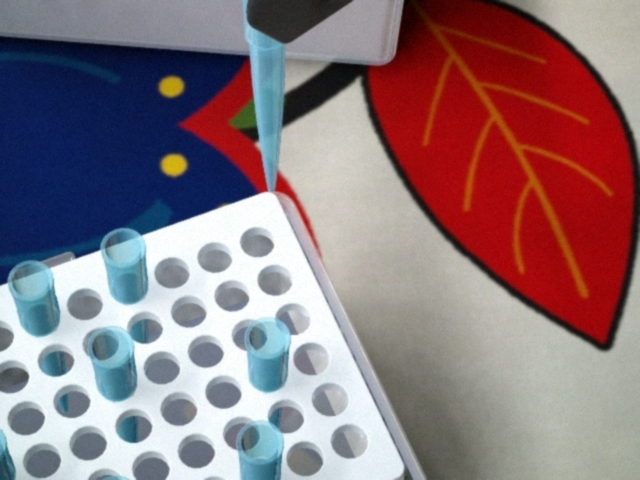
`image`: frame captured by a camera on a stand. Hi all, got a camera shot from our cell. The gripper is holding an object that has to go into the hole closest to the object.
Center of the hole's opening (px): (257, 241)
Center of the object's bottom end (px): (271, 190)
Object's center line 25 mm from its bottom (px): (269, 119)
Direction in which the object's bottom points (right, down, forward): [-0.01, 0.56, 0.83]
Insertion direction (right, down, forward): [-0.03, 0.47, 0.88]
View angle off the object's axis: 36°
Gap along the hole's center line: 23 mm
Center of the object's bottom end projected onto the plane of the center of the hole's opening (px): (271, 239)
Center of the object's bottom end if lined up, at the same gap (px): (257, 193)
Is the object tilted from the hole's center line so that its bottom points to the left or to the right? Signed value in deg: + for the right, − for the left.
1
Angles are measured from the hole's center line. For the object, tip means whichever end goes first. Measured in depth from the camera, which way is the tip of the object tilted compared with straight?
Toward the camera
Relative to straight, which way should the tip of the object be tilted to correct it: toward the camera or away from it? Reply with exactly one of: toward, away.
away
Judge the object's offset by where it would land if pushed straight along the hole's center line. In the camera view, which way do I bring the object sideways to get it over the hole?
To the left
